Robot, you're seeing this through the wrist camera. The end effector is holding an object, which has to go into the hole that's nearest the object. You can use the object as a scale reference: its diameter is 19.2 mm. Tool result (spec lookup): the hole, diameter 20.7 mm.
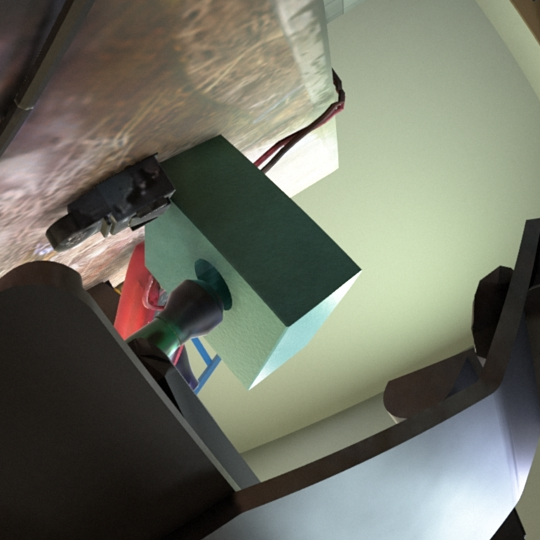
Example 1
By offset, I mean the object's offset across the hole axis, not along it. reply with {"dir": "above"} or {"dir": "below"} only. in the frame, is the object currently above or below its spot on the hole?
{"dir": "below"}
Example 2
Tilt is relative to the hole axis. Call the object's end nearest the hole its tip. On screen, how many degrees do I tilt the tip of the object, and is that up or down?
7°, down
